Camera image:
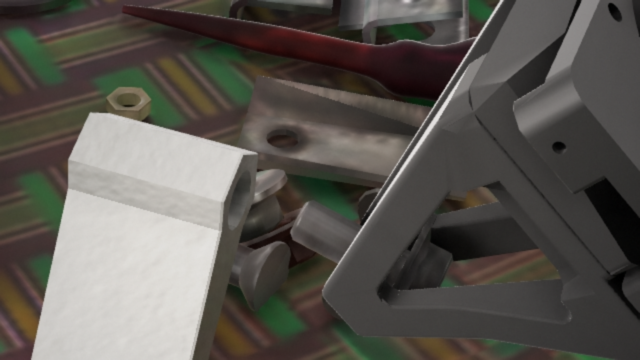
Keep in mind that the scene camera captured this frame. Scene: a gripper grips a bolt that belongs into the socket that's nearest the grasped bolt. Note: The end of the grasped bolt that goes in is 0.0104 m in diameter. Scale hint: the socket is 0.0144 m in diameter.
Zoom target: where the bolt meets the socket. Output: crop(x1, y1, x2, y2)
crop(190, 30, 520, 360)
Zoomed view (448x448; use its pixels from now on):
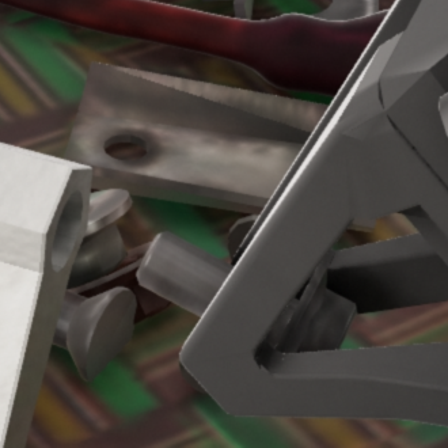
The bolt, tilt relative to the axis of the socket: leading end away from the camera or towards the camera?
Towards
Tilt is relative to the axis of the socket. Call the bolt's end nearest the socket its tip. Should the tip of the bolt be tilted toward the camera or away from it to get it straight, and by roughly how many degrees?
Away from the camera, 8.9°
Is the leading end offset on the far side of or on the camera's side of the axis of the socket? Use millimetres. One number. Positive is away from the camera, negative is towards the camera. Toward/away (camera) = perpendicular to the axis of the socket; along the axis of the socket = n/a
7.2
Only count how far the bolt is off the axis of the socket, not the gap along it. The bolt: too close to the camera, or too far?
Too far
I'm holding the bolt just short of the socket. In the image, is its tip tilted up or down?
Up
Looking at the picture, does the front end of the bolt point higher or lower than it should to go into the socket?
higher
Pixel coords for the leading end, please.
(147, 254)
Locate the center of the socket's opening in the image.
(67, 231)
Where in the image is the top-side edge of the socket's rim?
(78, 189)
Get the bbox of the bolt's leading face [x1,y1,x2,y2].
[132, 227, 161, 281]
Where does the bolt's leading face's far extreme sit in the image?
(149, 254)
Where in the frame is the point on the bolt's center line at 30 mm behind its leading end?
(303, 337)
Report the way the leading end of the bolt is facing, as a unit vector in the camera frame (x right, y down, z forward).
[-0.88, -0.47, 0.07]
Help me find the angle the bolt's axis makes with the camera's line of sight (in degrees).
86.1 degrees
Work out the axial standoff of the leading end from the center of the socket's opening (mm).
12.7 mm
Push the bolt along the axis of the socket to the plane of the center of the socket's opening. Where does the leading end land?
(77, 235)
